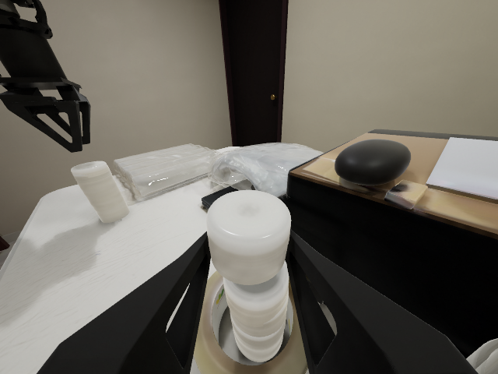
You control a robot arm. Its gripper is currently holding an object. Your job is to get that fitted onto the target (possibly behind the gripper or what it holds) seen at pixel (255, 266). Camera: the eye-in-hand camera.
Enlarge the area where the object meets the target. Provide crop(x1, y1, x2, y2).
crop(150, 170, 330, 350)
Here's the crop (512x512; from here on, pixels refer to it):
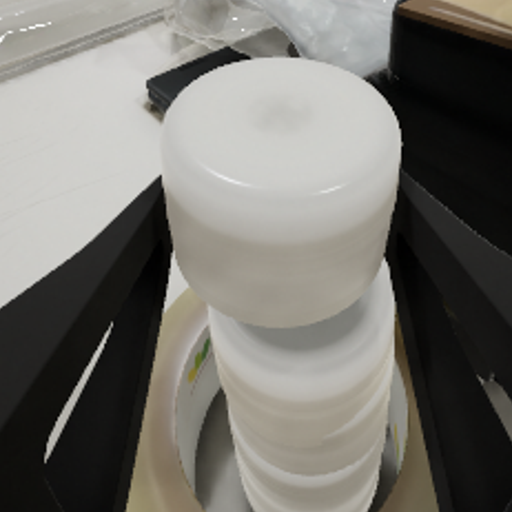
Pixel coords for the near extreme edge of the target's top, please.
(306, 373)
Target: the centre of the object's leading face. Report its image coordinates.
(279, 219)
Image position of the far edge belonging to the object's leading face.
(277, 148)
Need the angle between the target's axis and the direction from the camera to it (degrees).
34.9°
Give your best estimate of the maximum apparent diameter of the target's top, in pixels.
179 px
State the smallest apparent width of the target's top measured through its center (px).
165 px
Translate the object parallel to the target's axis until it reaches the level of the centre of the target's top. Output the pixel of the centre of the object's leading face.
(283, 275)
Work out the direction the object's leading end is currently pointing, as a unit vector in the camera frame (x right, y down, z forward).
[-0.01, 0.87, 0.49]
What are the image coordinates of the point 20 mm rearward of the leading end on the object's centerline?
(280, 161)
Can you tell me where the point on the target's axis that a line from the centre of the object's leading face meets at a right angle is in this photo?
(297, 218)
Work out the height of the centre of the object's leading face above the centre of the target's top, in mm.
22.3 mm
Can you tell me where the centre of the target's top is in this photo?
(299, 274)
